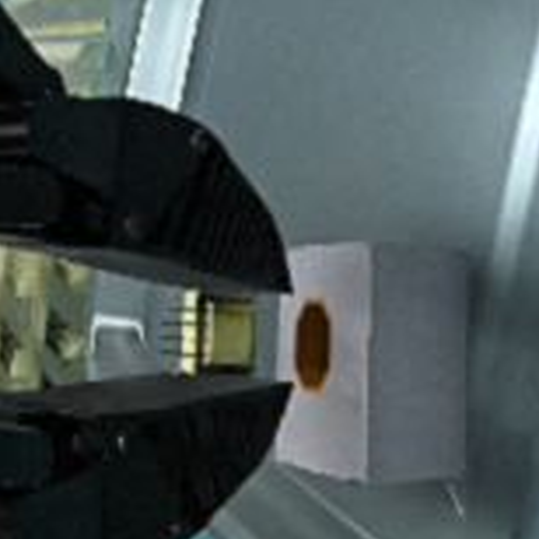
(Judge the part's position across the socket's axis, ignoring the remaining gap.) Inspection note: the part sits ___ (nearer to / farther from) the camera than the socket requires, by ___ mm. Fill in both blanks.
Nearer to, 7.0 mm
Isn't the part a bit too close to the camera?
Yes
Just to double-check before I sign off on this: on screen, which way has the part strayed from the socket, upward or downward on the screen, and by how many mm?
Upward, 1.7 mm
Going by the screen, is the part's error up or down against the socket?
The error is up on the screen.
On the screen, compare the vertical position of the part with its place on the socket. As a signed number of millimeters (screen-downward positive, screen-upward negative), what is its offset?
-1.7 mm
